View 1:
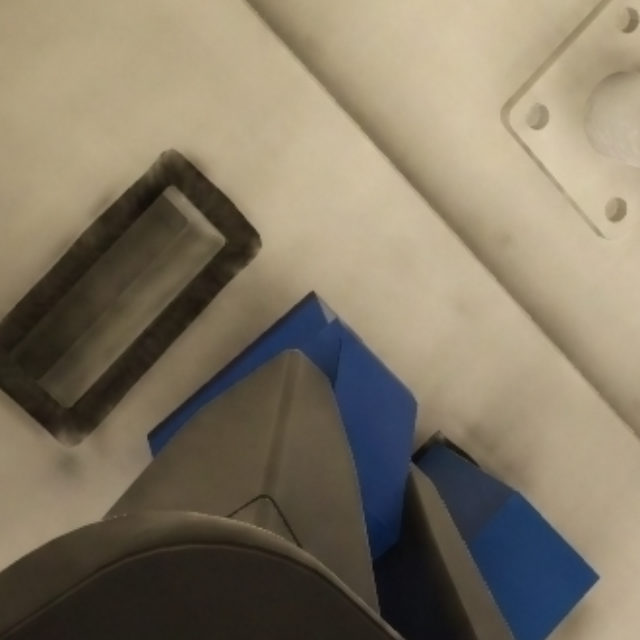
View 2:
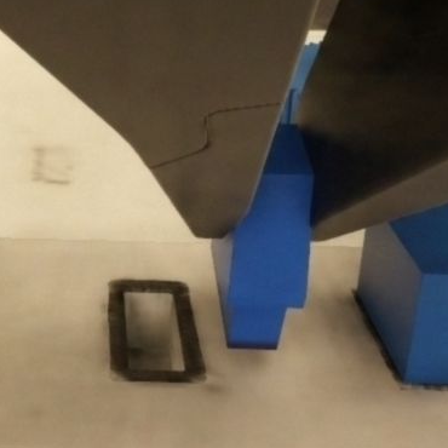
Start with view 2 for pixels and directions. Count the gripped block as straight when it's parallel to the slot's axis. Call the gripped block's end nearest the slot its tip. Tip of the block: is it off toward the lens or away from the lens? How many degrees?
Away from the lens, 15.7°
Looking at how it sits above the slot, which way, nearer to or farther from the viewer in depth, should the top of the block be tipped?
Away from the viewer
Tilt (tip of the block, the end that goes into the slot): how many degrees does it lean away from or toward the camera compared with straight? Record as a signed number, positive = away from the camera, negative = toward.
15.7°
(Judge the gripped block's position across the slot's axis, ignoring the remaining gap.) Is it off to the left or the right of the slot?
right
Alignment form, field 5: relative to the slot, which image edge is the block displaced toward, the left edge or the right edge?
Right edge
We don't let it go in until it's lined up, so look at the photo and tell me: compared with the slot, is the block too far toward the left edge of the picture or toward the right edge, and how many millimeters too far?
Toward the right edge, 11.9 mm
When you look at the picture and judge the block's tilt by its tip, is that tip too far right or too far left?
The tip is too far left.
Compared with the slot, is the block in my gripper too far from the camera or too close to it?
It's too far from the camera.
